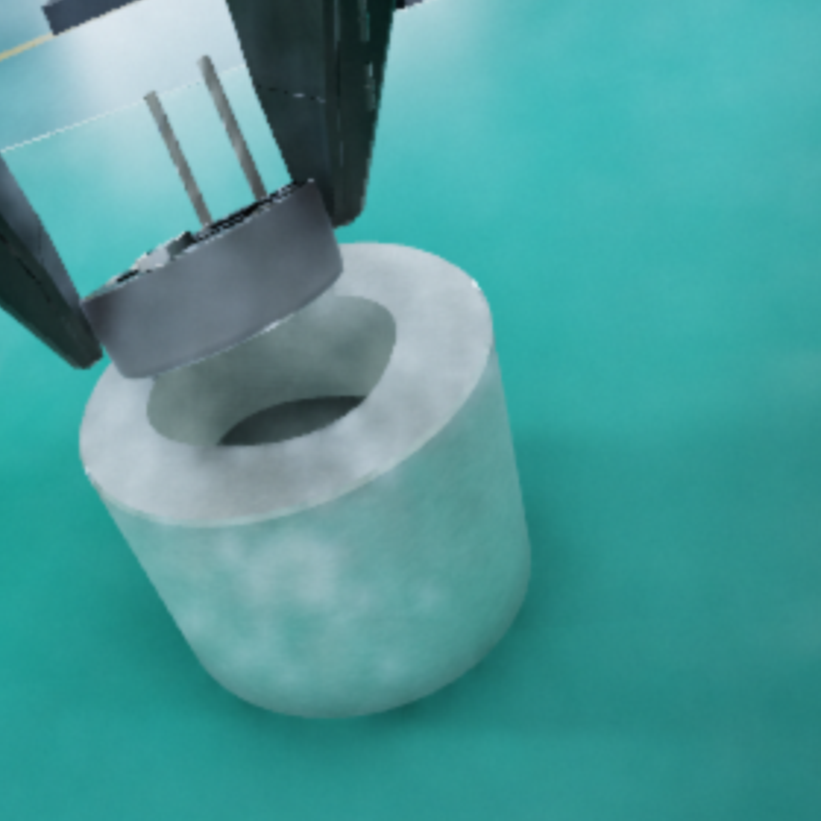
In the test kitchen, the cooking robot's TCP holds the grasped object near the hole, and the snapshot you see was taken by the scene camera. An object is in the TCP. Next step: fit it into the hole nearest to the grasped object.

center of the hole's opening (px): [265, 367]
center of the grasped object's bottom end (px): [231, 327]
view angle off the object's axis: 81°
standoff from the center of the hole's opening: 5.1 mm
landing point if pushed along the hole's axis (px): [245, 363]

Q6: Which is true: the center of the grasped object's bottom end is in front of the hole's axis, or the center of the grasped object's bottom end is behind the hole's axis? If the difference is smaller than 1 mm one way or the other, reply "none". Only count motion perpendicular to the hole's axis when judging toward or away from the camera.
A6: behind

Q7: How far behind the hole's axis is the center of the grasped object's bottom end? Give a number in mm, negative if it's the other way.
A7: 2.4

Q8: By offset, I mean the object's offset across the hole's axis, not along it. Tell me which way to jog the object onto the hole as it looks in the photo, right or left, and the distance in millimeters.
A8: Right, 1.9 millimeters

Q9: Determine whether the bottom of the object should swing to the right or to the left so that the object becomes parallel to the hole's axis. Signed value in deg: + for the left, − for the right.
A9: 3

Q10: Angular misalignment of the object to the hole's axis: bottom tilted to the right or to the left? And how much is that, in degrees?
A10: 3° right

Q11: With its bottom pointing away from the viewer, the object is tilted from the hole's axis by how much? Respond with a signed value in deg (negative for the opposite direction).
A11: -23

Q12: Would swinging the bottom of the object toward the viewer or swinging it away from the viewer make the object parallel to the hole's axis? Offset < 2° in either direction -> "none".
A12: away
